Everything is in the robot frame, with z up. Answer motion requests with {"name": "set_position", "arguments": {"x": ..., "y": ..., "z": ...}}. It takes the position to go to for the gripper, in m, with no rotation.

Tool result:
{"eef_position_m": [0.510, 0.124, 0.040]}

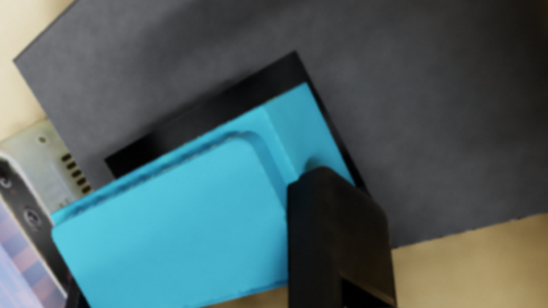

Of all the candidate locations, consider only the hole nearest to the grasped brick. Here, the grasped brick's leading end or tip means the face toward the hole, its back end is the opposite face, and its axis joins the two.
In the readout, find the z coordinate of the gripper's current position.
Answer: 0.040
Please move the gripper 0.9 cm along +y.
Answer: {"name": "set_position", "arguments": {"x": 0.510, "y": 0.133, "z": 0.040}}
